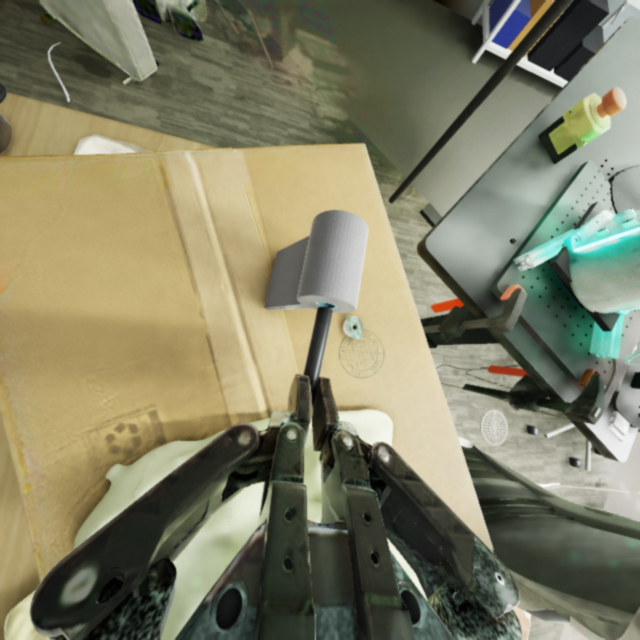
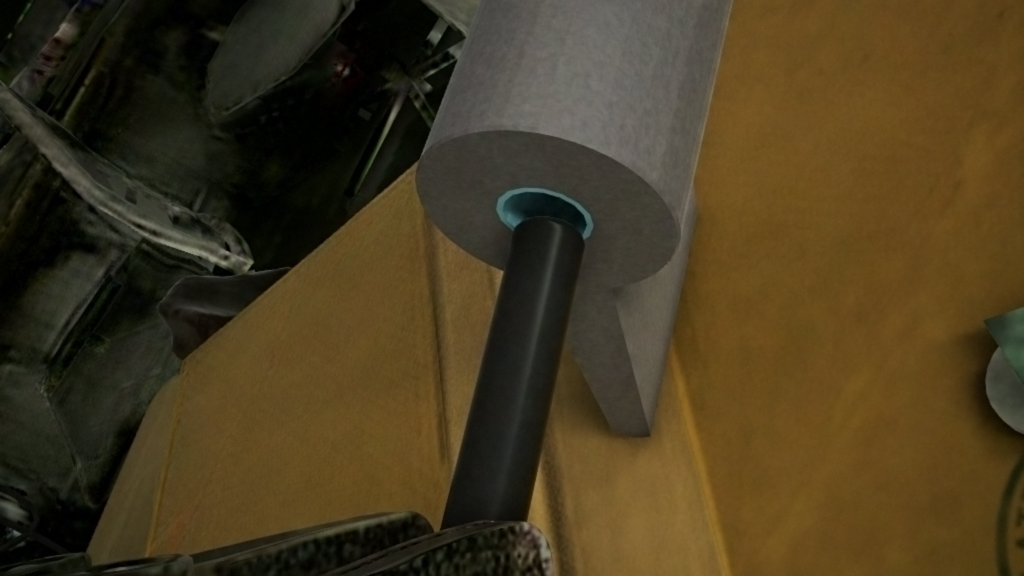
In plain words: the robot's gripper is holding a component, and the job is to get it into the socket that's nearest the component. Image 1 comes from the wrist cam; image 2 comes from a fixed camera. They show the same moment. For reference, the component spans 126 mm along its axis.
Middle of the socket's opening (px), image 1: (326, 305)
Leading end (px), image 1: (325, 307)
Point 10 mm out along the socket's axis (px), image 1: (323, 319)
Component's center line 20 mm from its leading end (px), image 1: (319, 336)
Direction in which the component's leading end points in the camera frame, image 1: [0.20, -0.97, 0.10]
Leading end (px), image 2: (550, 230)
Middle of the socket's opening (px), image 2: (544, 217)
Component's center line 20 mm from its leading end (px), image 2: (522, 353)
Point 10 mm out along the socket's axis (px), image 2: (527, 274)
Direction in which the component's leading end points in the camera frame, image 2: [0.21, -0.88, 0.43]
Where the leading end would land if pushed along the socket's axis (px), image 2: (553, 222)
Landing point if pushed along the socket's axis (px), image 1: (326, 305)
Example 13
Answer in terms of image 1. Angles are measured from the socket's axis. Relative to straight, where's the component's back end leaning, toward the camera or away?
It's leaning away from the camera.
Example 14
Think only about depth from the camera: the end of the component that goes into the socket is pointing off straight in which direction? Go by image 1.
Toward the camera
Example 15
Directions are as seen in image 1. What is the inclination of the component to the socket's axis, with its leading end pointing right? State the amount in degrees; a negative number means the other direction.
1.4
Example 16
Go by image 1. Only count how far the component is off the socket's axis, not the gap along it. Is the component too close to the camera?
No.
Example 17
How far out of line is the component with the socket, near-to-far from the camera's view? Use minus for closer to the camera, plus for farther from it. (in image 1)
+1.6 mm
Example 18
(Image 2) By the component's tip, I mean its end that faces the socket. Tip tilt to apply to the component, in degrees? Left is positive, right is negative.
-3.1°
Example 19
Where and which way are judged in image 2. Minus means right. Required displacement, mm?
1.4 mm
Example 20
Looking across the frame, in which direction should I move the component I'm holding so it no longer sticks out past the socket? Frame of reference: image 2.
To the left.
